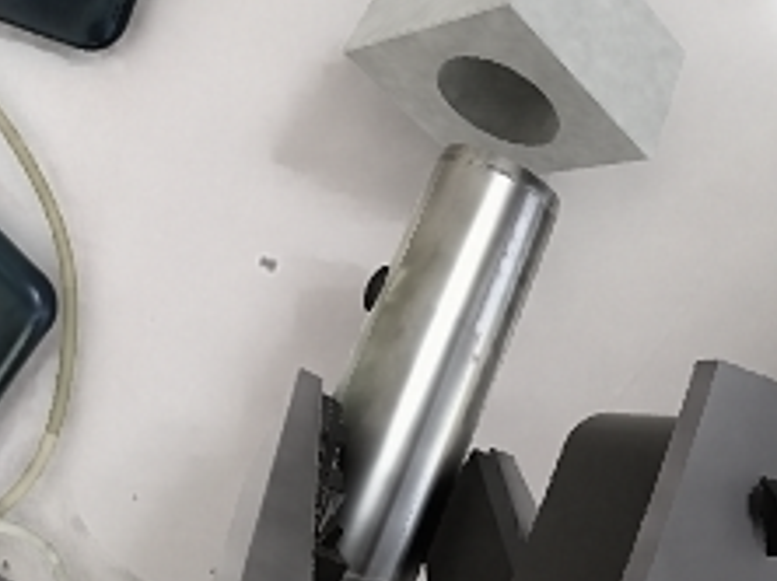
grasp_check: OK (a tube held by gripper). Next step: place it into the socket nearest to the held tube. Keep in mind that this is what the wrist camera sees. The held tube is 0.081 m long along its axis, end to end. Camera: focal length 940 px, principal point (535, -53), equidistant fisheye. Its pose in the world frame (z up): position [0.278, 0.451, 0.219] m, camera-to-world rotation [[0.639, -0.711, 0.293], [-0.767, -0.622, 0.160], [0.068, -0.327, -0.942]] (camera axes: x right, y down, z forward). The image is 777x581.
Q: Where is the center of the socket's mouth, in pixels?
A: (498, 103)
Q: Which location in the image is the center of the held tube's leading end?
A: (502, 179)
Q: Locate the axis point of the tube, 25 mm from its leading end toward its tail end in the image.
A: (442, 316)
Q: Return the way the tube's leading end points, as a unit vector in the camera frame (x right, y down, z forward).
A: [0.36, -0.76, 0.54]
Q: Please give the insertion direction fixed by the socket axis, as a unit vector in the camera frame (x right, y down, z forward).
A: [0.33, -0.67, 0.66]
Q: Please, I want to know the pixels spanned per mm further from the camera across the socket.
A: 3.0
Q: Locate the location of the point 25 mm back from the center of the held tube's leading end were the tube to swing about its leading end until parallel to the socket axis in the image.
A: (445, 310)
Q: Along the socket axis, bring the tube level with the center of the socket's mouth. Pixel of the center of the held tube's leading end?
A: (531, 112)
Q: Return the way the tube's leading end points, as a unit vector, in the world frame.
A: [0.93, 0.29, -0.23]
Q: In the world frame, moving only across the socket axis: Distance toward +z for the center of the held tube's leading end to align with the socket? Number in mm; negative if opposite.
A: -1.4
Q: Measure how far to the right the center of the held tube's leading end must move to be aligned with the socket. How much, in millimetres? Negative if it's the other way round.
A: -5.9
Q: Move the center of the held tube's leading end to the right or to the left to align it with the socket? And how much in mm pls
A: 5.9 mm left
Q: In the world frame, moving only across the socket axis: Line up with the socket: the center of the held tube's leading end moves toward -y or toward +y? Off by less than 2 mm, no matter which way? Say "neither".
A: +y
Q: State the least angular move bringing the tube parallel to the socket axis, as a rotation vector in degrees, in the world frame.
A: [-3, 9, 0]
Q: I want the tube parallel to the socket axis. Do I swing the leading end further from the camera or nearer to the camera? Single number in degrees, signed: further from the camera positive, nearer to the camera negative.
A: 9
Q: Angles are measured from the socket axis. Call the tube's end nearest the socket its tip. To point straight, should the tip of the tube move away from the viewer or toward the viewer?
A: away
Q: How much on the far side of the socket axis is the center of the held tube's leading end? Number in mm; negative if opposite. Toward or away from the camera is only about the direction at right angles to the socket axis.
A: -1.6
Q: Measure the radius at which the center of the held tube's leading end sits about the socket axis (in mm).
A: 6.1
